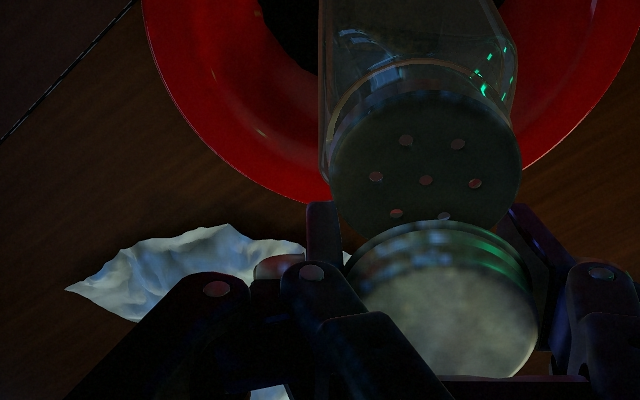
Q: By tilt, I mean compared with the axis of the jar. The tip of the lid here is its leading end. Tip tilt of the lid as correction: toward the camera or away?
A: As correction, the tip should be tilted 2.1° toward the camera.

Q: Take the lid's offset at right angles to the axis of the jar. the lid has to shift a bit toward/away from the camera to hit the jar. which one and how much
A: toward, 29.3 mm
